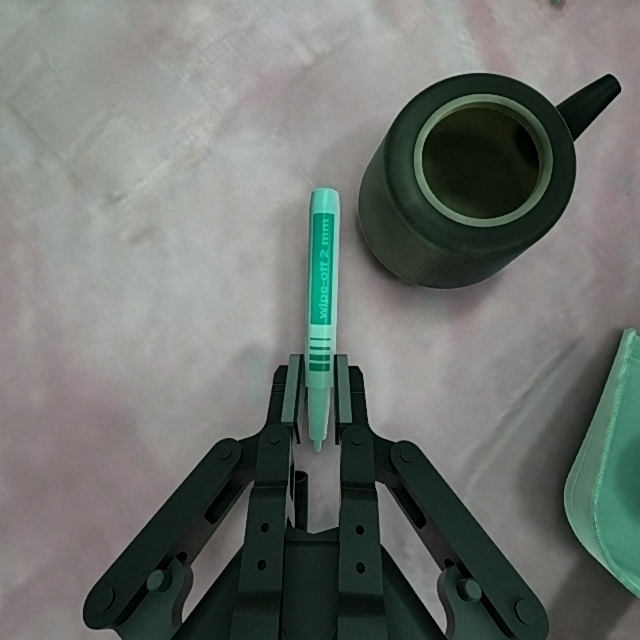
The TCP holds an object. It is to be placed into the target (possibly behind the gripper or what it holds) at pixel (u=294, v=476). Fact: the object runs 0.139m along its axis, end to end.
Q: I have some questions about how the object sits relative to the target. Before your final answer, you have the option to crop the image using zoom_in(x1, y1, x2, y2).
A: zoom_in(240, 390, 400, 550)
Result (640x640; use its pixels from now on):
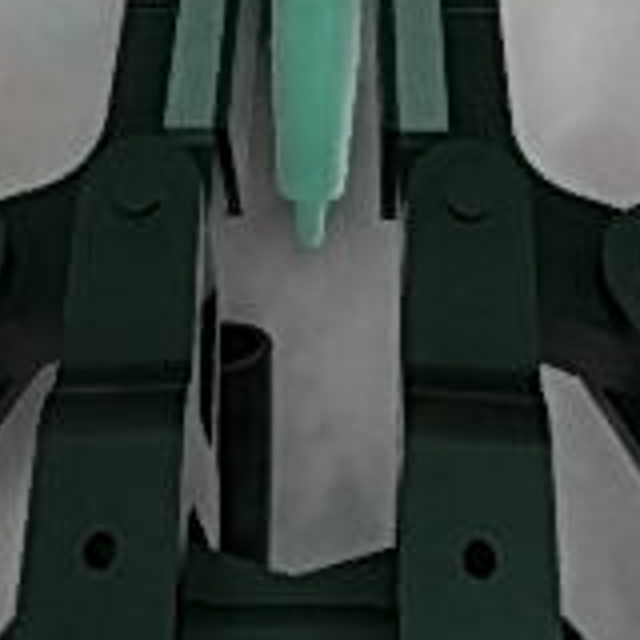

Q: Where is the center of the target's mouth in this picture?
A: [216, 345]

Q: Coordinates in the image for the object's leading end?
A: [309, 245]

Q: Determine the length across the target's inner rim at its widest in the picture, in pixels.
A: 85 px

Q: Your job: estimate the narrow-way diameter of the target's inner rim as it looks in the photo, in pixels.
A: 39 px

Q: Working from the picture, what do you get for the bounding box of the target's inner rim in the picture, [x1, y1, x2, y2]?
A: [174, 326, 259, 365]

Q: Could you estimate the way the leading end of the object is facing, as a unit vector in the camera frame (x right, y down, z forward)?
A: [-0.03, 1.00, 0.05]

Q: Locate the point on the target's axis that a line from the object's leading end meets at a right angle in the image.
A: [214, 226]

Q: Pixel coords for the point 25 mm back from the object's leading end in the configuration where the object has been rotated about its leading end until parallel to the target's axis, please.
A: [305, 60]

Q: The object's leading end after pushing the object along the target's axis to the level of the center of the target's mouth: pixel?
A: [312, 371]

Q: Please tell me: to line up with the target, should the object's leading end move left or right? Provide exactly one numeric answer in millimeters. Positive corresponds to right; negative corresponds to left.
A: -13.2

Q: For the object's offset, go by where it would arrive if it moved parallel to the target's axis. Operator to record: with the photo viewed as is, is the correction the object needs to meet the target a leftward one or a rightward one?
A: Leftward

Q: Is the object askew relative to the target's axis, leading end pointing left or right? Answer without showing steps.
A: left

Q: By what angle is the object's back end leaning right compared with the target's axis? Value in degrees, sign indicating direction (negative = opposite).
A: 3

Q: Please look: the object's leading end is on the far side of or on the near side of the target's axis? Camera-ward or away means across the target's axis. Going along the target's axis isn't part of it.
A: near side
